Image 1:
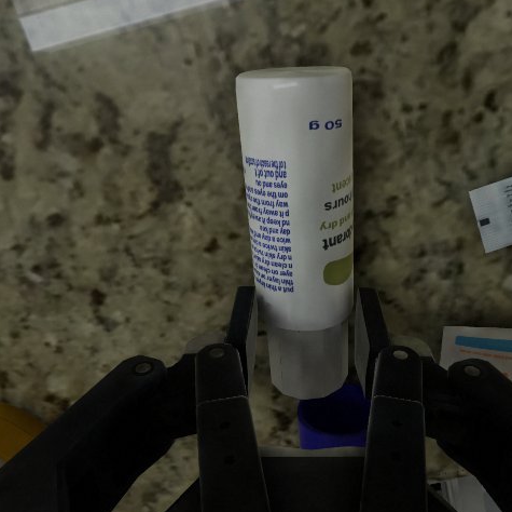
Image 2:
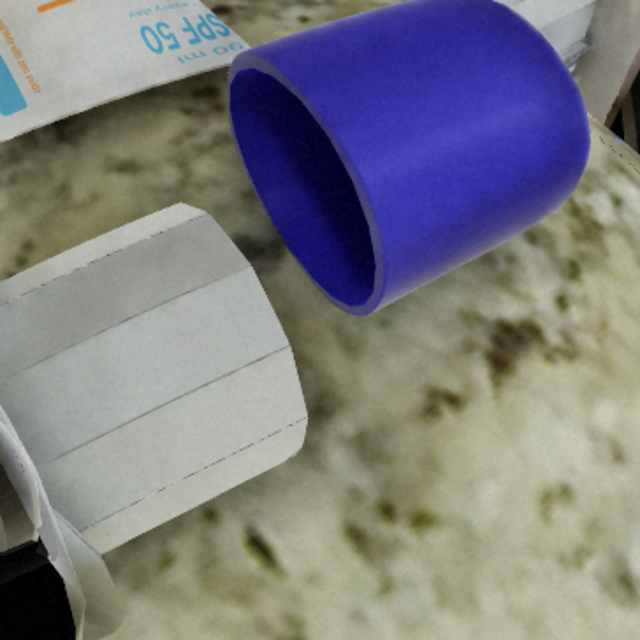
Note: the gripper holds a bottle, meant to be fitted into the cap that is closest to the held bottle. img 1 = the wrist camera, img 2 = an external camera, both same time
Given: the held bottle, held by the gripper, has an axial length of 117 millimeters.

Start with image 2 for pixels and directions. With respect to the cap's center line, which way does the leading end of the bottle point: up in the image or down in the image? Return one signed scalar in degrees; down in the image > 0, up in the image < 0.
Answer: 3
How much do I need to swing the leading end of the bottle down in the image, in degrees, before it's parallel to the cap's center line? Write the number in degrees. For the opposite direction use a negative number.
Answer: -3
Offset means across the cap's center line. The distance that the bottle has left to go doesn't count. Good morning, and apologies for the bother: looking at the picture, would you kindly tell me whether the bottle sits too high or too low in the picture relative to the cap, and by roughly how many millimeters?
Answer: Too low, by 12 mm
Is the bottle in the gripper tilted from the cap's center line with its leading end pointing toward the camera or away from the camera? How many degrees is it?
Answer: Away, 7°
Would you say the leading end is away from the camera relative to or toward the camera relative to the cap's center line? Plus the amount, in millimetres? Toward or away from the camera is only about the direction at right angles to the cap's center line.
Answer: Toward, 5 mm
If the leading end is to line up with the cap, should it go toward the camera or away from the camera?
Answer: Away
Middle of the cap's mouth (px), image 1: [340, 407]
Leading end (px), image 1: [308, 371]
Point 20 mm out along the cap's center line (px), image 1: [339, 366]
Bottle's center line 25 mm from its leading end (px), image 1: [306, 321]
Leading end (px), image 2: [234, 330]
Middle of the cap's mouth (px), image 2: [297, 189]
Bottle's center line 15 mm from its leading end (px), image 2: [118, 385]
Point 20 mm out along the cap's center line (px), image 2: [157, 257]
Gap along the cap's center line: 17 mm
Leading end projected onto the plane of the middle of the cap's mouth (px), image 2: [353, 270]
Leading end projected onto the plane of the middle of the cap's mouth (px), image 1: [310, 405]
